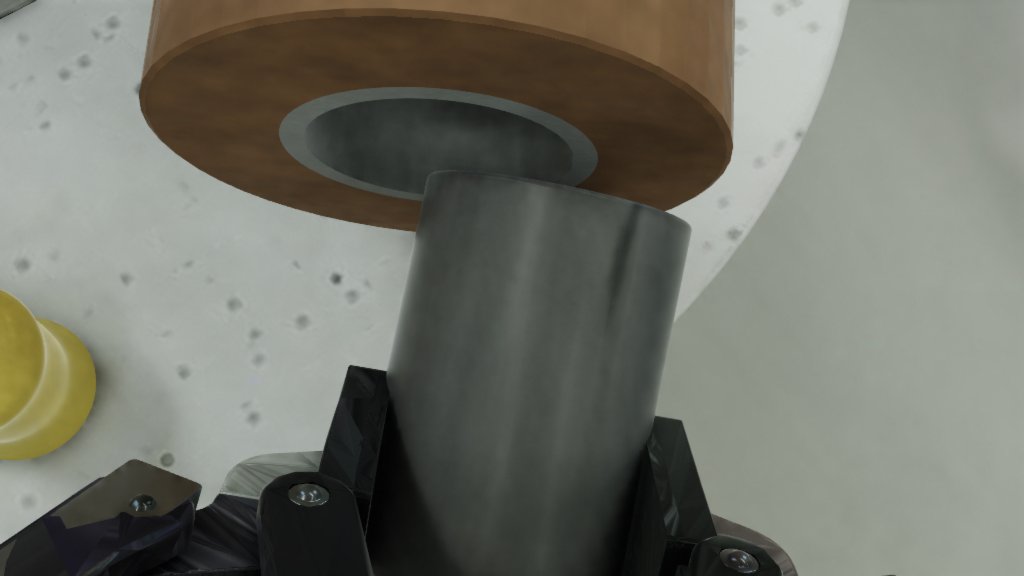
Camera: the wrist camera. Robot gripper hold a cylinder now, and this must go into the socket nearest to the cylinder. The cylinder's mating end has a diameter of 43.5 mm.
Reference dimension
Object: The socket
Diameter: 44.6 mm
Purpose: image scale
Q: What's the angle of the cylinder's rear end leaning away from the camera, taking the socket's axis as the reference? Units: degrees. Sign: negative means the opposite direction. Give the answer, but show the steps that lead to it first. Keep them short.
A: If it were straight, the cylinder would be seen about 71° from end-on
It's seen about 83° from end-on
Its rear end leans 83 - 71 = 12° away from the camera, so its leading end points toward the camera
Final answer: 12

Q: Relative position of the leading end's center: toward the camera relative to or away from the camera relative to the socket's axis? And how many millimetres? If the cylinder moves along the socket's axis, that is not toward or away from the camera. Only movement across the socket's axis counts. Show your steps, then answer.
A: Leading end at (559, 201), socket at (439, 153)
Gap along the axis ≈ 7.7 mm
Pushed straight in, it lands at (562, 156)
Its miss has a component of 5.9 px toward the camera
Scale that way ≈ 2.18 px/mm
Offset = 5.9 / 2.18 = 2.7 mm
Final answer: toward, 2.7 mm

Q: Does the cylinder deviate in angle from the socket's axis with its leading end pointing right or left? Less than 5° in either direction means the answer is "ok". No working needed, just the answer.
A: right

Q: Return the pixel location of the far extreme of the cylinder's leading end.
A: (555, 214)

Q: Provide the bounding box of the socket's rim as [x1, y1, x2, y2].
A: [304, 98, 573, 197]

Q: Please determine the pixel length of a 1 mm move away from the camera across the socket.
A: 2.2
